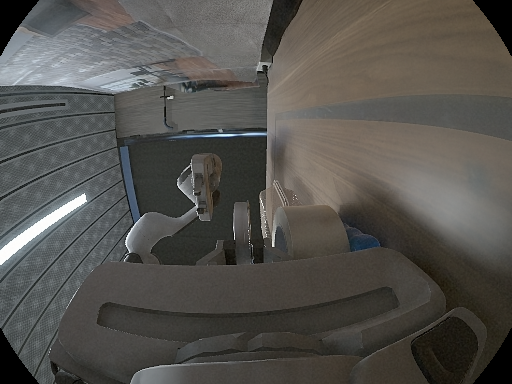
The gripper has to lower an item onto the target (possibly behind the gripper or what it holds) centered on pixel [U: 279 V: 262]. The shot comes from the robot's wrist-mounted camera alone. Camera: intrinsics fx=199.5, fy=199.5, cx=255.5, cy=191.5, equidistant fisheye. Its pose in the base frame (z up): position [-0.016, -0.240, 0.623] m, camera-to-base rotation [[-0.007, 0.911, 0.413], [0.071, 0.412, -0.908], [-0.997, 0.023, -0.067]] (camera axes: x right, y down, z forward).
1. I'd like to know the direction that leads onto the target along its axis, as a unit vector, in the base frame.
[0.00, 0.00, -1.00]

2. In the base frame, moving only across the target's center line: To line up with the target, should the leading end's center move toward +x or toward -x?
+x

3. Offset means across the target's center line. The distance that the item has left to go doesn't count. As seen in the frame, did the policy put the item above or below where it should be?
Above

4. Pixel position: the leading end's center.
(250, 242)

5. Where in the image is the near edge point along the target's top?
(293, 266)

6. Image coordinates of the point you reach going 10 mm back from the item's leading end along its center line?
(240, 243)

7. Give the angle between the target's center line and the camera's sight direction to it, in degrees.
80

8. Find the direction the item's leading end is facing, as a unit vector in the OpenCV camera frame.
[1.00, -0.04, 0.07]

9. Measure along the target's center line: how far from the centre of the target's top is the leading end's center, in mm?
28.9 mm
